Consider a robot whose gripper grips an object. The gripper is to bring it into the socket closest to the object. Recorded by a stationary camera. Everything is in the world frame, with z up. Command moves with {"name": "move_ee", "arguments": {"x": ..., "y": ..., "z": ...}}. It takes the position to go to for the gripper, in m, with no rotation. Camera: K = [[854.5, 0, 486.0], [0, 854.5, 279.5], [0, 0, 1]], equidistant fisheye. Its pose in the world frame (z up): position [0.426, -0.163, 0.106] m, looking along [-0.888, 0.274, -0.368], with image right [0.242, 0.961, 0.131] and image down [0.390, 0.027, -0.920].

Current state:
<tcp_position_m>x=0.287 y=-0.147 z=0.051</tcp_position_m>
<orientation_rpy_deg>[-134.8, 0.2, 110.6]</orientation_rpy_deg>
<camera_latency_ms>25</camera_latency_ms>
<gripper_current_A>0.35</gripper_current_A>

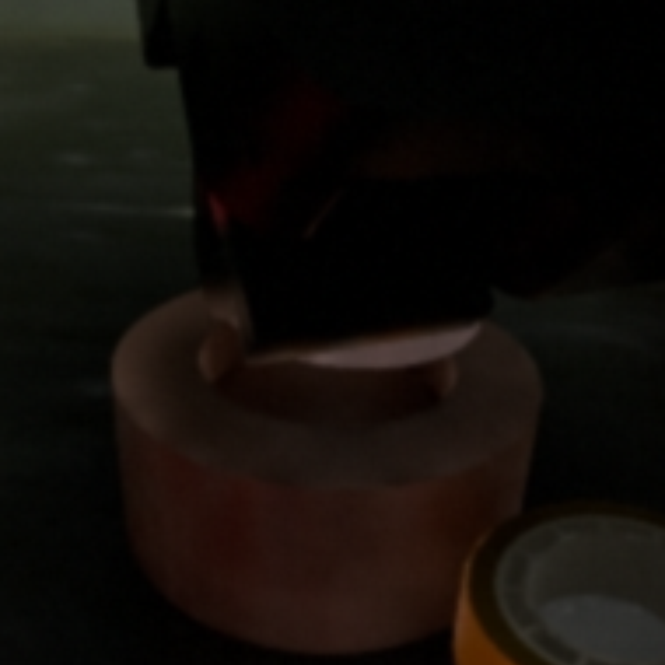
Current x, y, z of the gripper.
x=0.287 y=-0.147 z=0.051
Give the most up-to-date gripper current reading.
0.35 A
